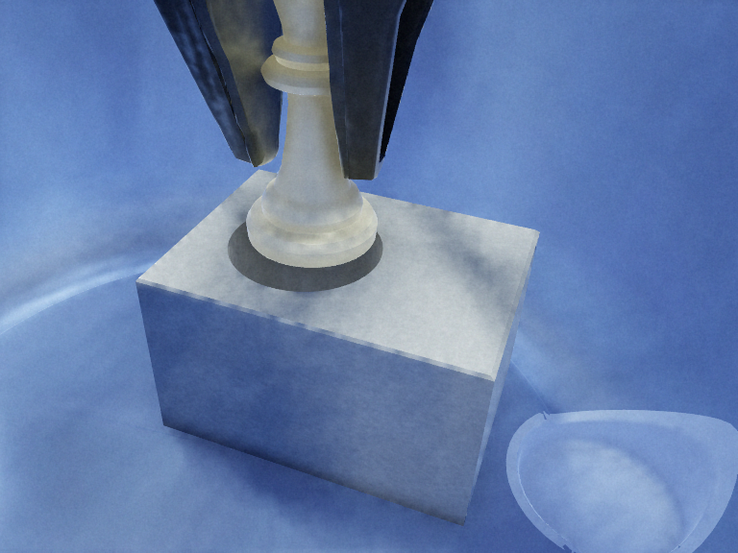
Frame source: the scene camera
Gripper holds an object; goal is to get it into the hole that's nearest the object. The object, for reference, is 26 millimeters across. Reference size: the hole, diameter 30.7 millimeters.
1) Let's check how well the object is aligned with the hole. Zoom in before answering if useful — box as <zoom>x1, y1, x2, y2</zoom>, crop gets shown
<zoom>100, 0, 510, 410</zoom>
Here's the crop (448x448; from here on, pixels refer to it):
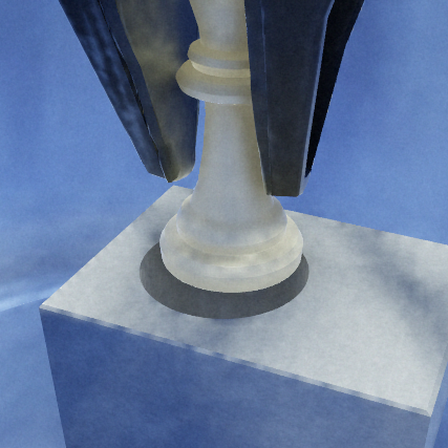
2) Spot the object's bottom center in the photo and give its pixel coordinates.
[232, 254]
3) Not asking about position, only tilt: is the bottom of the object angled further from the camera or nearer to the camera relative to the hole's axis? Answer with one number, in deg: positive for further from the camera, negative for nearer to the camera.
-1
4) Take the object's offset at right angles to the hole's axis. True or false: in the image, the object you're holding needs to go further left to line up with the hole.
True
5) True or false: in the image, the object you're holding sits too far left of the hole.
False
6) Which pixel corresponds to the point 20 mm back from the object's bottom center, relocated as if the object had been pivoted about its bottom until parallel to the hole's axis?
[231, 154]
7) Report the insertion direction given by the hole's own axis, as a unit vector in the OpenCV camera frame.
[-0.05, 0.81, 0.59]
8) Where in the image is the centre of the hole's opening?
[225, 267]
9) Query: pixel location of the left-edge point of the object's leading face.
[161, 253]
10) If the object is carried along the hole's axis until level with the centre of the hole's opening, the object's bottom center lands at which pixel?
[232, 258]
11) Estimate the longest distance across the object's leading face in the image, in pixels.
140
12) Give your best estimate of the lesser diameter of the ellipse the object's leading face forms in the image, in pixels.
73
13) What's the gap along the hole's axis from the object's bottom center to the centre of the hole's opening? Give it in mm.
1 mm
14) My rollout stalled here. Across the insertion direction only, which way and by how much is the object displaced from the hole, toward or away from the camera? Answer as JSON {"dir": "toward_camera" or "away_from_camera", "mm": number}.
{"dir": "away_from_camera", "mm": 3}
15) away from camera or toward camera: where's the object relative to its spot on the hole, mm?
away from camera, 3 mm
